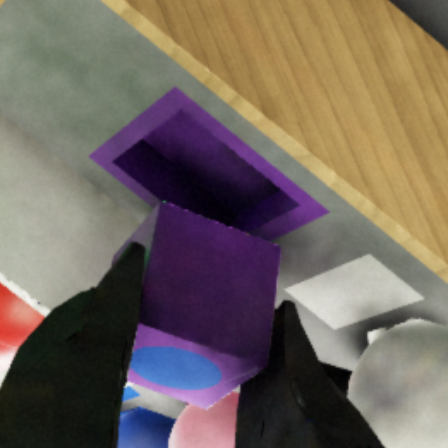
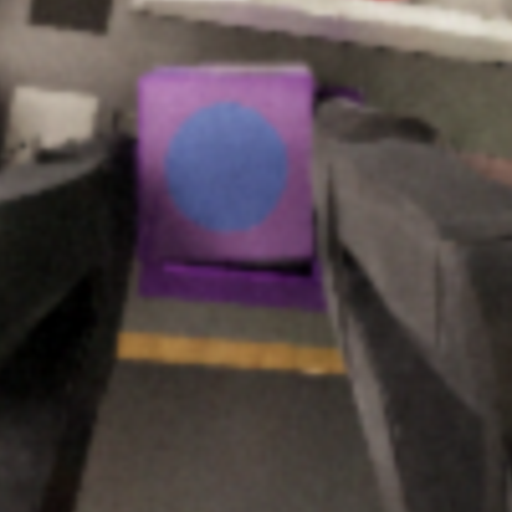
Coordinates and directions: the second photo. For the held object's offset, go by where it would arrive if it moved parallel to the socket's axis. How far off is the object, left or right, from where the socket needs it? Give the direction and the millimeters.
6 mm left

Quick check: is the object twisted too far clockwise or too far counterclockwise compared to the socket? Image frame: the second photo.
counterclockwise

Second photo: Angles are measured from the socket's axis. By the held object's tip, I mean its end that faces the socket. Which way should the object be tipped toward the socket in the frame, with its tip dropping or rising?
dropping

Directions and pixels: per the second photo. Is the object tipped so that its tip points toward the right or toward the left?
Its tip points toward the right.

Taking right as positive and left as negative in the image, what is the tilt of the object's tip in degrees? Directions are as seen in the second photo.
15.4°

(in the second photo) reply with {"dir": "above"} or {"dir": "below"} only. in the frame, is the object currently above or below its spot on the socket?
{"dir": "above"}

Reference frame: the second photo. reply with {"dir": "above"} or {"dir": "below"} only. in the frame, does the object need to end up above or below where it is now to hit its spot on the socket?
{"dir": "below"}

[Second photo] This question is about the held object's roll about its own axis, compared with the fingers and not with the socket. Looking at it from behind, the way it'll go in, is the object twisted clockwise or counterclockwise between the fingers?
clockwise

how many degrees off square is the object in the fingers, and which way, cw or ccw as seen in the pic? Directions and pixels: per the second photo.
2.2° cw
